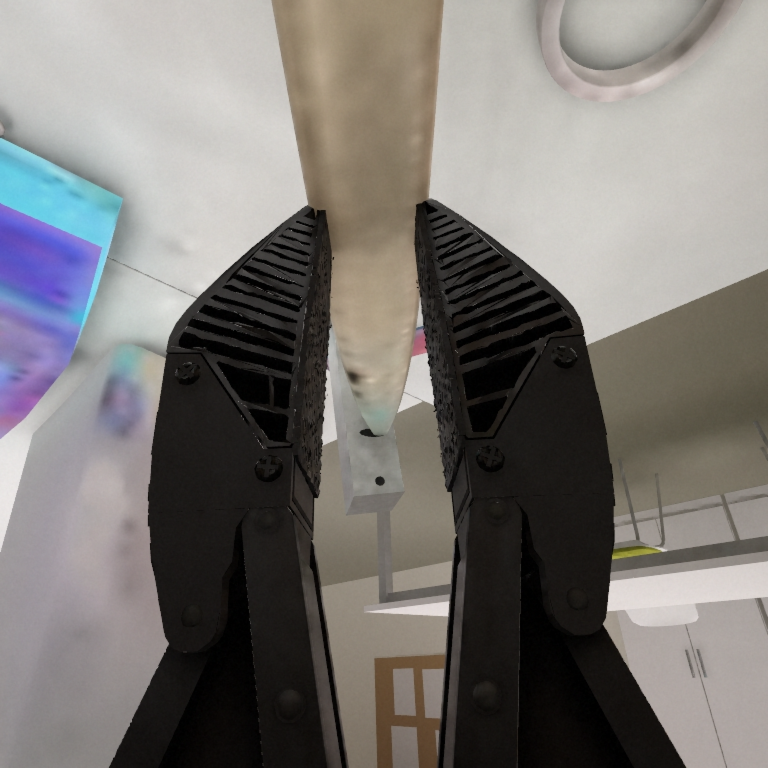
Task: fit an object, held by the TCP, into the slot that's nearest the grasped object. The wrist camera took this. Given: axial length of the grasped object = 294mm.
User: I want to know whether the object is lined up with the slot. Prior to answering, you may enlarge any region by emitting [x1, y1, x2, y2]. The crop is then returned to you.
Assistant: [340, 380, 440, 480]
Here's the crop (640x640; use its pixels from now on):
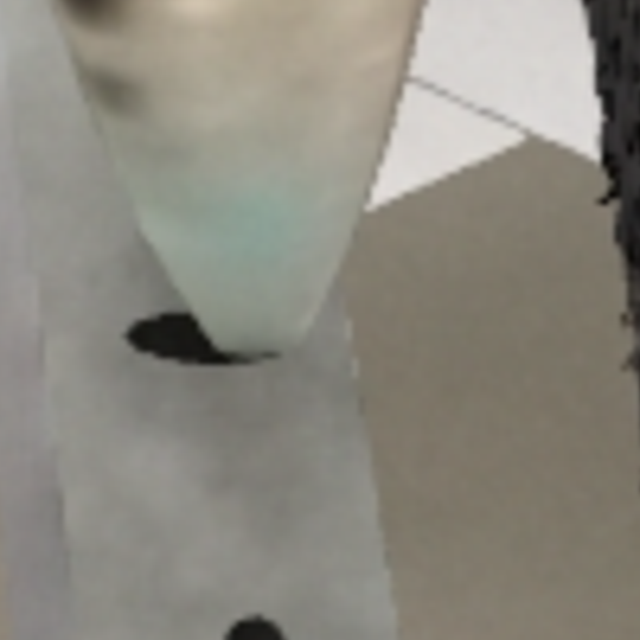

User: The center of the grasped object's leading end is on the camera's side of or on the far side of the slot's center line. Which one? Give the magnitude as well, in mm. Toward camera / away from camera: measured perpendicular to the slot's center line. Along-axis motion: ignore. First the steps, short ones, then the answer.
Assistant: Leading end at [259, 347], slot at [210, 337]
Gap along the axis ≈ 2.4 mm
Pushed straight in, it lands at [254, 359]
Its miss has a component of 4.3 px towards the camera
Scale that way ≈ 12.06 px/mm
Offset = 4.3 / 12.06 = 0.4 mm
Final answer: camera's side, 0.4 mm

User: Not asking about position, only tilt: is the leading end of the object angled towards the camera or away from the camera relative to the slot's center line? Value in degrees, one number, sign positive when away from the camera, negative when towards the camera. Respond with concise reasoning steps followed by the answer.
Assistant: Leading end at [259, 347]
30 mm back along its center line: [251, 171]
If it were straight, that would be at [332, 174]
The difference has a component of 24.7 px towards the camera
At about 13.18 px/mm, that's 24.7 / 13.18 = 1.9 mm
Its rear end leans asin(1.9 / 30) = 4° that way, so its leading end points away from the camera
Final answer: 4
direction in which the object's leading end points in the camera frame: [0.01, 0.48, 0.88]
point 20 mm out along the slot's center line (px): [253, 226]
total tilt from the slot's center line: 10°
